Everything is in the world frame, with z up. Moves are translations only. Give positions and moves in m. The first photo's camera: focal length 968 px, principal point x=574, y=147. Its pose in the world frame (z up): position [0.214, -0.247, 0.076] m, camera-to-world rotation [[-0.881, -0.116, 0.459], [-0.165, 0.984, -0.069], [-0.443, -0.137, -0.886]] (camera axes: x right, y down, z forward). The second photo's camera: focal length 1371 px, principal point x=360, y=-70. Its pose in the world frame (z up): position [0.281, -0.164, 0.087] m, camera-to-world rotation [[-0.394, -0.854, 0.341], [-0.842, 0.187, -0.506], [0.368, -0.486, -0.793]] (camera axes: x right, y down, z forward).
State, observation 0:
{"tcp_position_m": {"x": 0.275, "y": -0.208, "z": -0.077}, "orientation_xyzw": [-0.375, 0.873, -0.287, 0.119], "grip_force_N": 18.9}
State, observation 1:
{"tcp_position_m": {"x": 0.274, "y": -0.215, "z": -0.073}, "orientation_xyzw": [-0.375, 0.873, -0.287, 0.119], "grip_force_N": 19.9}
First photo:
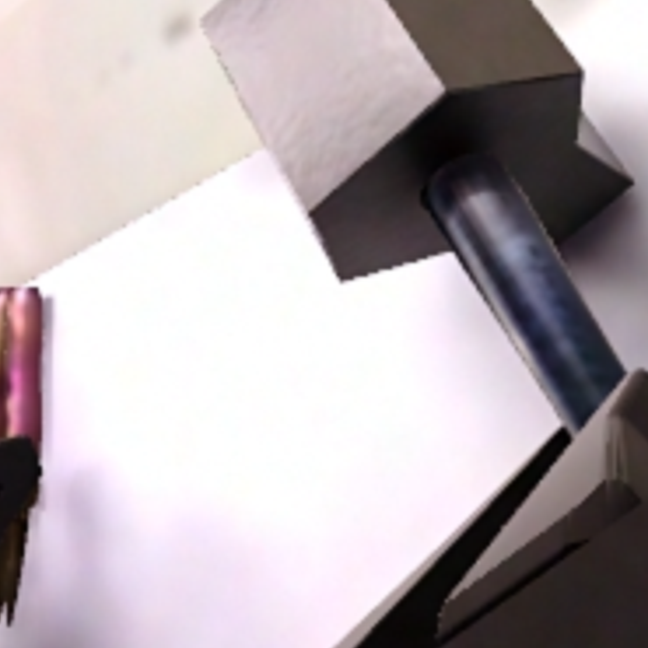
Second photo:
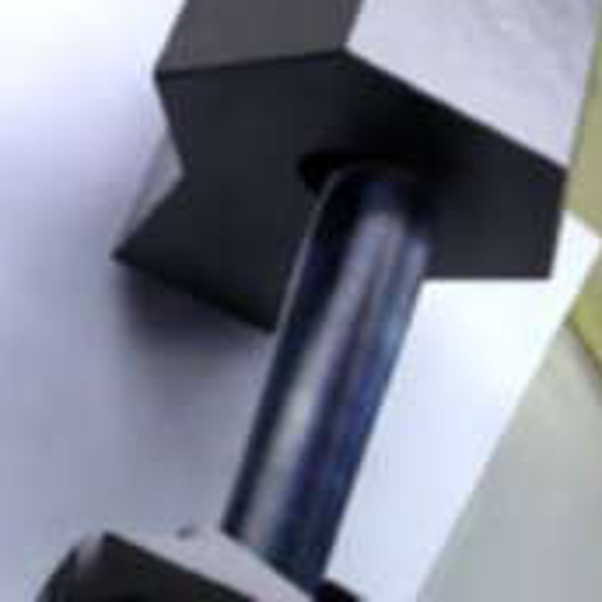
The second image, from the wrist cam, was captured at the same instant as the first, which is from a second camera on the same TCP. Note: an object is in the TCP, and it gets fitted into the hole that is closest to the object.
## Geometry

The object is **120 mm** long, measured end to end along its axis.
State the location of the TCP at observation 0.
{"x": 0.275, "y": -0.208, "z": -0.077}

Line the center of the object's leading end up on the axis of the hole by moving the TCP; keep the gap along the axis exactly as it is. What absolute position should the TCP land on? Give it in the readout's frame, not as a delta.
{"x": 0.276, "y": -0.213, "z": -0.078}
